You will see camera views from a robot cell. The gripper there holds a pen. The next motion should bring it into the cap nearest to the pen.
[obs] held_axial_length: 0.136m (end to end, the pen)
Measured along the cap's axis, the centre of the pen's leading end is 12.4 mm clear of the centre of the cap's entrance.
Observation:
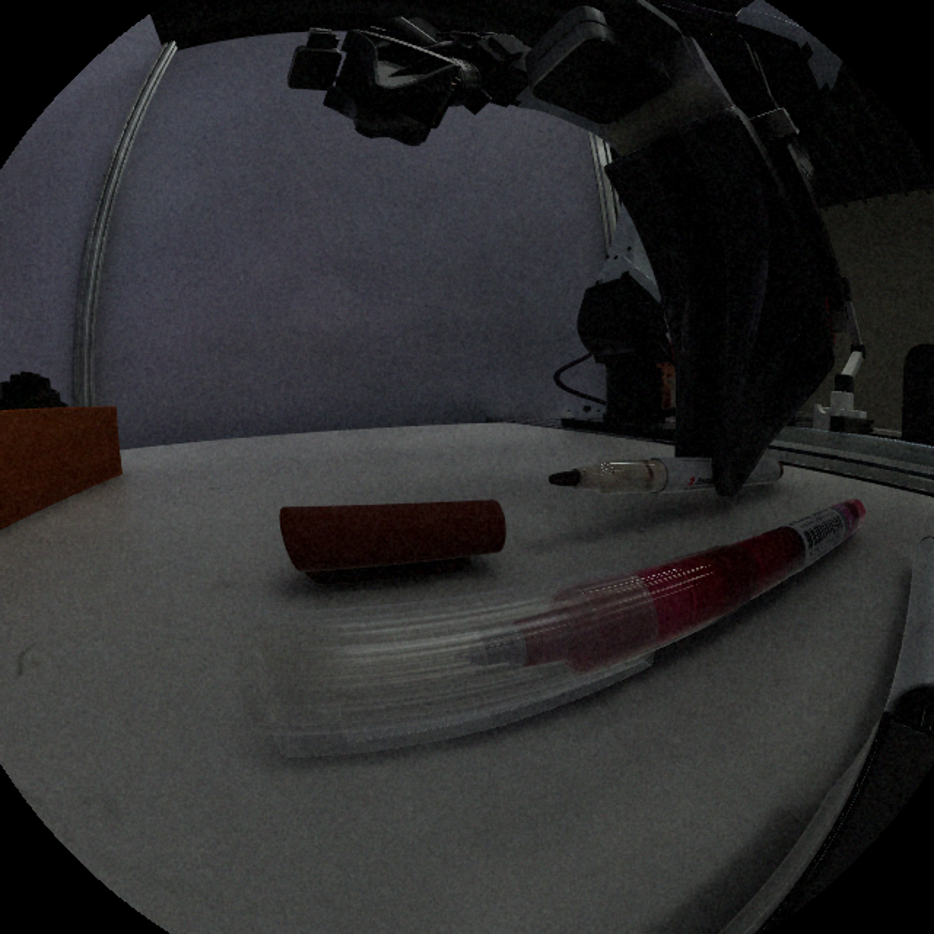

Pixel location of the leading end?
[549, 479]
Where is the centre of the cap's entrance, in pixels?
[496, 525]
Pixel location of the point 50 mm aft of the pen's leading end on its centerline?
[681, 474]
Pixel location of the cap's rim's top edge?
[494, 503]
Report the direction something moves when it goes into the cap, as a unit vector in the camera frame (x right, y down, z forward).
[-0.96, 0.04, -0.28]
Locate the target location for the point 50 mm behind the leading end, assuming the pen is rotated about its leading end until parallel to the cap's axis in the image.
[698, 469]
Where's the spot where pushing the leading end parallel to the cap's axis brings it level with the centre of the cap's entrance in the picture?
[495, 482]
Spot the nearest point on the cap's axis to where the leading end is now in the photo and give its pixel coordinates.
[549, 520]
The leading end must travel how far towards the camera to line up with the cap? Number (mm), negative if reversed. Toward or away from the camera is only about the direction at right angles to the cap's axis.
-1
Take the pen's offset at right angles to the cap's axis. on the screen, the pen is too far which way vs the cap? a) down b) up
b
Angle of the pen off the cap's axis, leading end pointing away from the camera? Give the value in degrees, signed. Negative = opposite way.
-8
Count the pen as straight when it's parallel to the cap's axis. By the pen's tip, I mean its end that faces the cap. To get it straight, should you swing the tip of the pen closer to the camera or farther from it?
farther
